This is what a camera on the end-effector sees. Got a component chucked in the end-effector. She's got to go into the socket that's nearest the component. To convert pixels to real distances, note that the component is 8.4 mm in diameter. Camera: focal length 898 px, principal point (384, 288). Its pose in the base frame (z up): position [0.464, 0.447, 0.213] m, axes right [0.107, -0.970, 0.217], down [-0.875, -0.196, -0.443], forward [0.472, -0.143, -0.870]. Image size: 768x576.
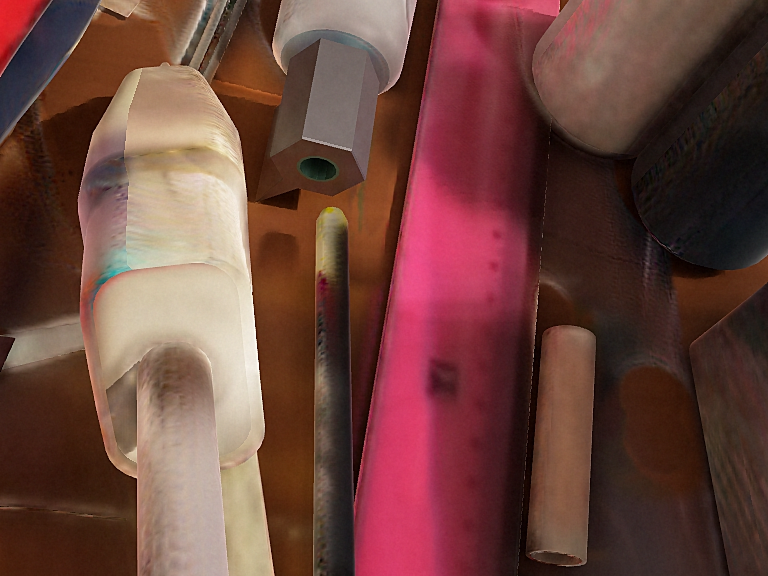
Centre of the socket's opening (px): (318, 169)
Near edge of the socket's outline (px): (319, 158)
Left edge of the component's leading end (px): (318, 213)
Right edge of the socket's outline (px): (336, 172)
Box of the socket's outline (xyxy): [299, 157, 336, 179]
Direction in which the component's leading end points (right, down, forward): [-0.04, -0.80, 0.60]
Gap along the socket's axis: 8 mm
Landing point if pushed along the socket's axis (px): (336, 189)
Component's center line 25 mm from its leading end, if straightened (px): (318, 299)
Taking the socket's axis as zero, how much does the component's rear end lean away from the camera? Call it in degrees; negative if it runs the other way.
-10
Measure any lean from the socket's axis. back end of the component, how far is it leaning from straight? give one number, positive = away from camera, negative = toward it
-10°
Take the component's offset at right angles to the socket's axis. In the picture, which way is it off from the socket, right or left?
right
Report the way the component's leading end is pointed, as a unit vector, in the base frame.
[0.98, 0.11, -0.17]
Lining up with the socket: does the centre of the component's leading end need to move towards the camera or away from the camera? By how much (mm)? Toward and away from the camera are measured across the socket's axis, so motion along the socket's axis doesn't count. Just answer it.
8 mm towards
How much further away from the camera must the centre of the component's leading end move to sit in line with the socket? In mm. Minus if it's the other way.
-8
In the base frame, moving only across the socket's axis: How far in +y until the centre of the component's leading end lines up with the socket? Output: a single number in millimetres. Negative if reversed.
6
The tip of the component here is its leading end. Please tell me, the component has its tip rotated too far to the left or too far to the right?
Too far to the left.
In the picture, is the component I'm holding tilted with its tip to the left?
Yes
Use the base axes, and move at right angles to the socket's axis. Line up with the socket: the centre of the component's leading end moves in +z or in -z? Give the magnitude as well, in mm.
7 mm +z
